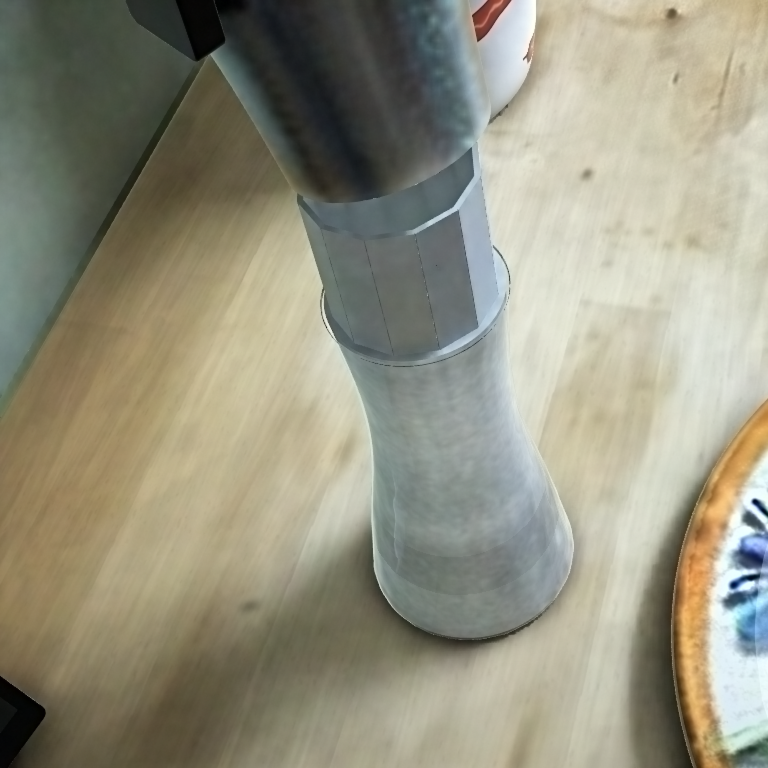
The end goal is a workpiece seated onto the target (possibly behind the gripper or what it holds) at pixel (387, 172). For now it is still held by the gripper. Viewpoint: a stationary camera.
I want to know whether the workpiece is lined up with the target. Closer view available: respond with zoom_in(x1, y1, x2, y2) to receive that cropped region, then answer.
zoom_in(210, 0, 630, 420)
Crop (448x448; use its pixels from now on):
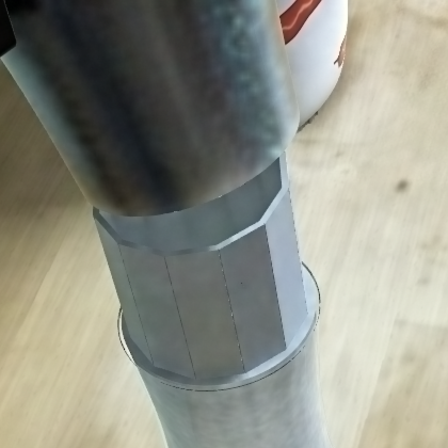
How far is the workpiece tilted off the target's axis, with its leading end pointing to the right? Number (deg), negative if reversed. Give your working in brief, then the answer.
Leading end at [188, 147]
30 mm back along its center line: [138, 16]
If it were straight, that would be at [162, 27]
The difference has a component of 21.2 px to the left
At about 5.24 px/mm, that's 21.2 / 5.24 = 4.0 mm
Its tail end leans asin(4.0 / 30) = 8° that way, so its leading end points to the right
Answer: 8
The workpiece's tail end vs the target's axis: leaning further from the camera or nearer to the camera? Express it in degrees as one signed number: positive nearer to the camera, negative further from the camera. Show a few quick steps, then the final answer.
Leading end at [188, 147]
30 mm back along its center line: [138, 16]
If it were straight, that would be at [162, 27]
The difference has a component of 19.6 px further from the camera
At about 3.12 px/mm, that's 19.6 / 3.12 = 6.3 mm
Its tail end leans asin(6.3 / 30) = 12° that way, so its leading end points nearer to the camera
Answer: -12
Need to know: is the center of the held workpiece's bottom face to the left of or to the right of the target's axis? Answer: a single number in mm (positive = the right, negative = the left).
1.6
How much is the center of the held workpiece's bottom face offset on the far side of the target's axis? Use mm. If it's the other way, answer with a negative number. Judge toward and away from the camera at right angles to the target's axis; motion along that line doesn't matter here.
2.7
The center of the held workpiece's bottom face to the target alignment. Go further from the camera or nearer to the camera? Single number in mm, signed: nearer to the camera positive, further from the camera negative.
2.7
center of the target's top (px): [189, 183]
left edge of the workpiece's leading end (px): [80, 186]
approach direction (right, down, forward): [0.17, 0.61, 0.78]
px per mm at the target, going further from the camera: 3.2
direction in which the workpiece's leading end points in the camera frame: [0.33, 0.72, 0.61]
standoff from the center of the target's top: 7.3 mm
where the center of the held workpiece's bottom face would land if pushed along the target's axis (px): [194, 173]
